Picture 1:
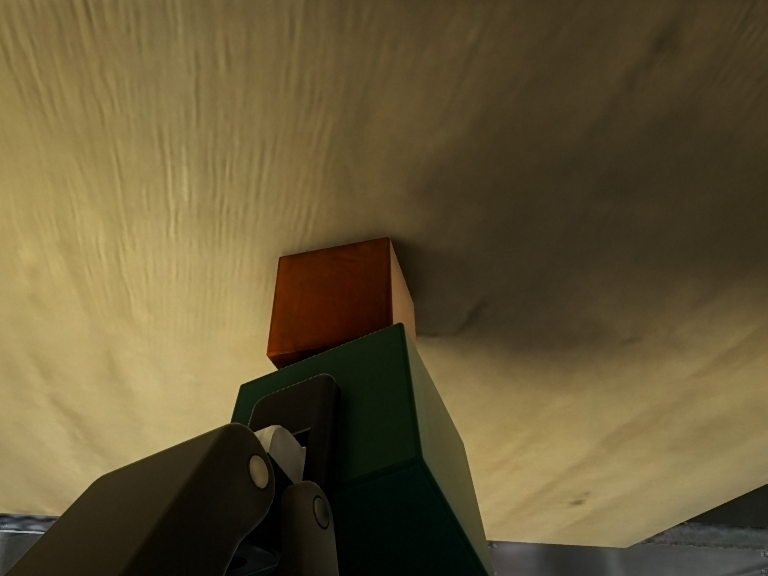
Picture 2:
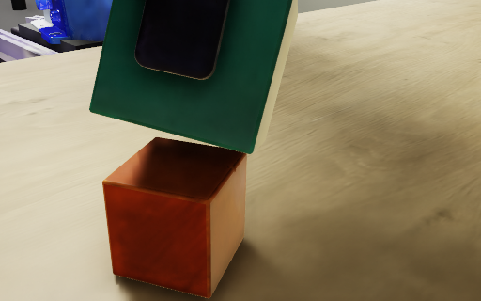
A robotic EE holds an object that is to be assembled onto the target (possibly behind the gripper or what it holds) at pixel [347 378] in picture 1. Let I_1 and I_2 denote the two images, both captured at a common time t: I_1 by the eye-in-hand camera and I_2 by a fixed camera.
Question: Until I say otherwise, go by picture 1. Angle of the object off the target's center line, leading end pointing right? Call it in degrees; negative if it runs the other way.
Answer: 0
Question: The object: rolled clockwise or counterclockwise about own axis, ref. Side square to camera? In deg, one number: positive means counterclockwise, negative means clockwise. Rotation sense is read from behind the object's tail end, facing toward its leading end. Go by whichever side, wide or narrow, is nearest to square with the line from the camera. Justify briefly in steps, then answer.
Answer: Across its leading end, its midline runs from (281, 442) to (435, 385)
Square to the camera, that would run from (271, 415) to (441, 414)
So it's rolled about 25° counterclockwise
So: 25
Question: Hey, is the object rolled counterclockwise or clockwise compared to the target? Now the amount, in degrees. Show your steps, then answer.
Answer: Across its leading end, its midline runs from (281, 442) to (435, 385)
Matched to the target, that would run from (276, 433) to (439, 395)
So it's rolled about 9° counterclockwise
So: Counterclockwise, 9 deg
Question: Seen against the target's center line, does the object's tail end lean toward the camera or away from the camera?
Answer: Toward
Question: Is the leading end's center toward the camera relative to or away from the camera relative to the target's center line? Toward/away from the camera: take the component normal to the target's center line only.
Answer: Toward
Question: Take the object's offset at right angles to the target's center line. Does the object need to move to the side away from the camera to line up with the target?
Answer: Yes
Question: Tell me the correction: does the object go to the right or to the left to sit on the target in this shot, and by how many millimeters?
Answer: To the left, 3.1 millimeters
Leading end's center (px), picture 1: (356, 414)
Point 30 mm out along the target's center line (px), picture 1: (344, 472)
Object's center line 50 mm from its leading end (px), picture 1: (356, 569)
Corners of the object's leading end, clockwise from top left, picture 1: (238, 383), (402, 319), (464, 443), (318, 494)
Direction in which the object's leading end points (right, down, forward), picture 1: [-0.04, -0.48, 0.87]
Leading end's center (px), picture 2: (188, 129)
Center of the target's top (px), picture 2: (178, 164)
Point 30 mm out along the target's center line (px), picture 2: (174, 82)
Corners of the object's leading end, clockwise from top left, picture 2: (87, 111), (142, 110), (264, 142), (252, 155)
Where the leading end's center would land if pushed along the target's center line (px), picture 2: (189, 164)
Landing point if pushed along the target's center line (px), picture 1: (357, 375)
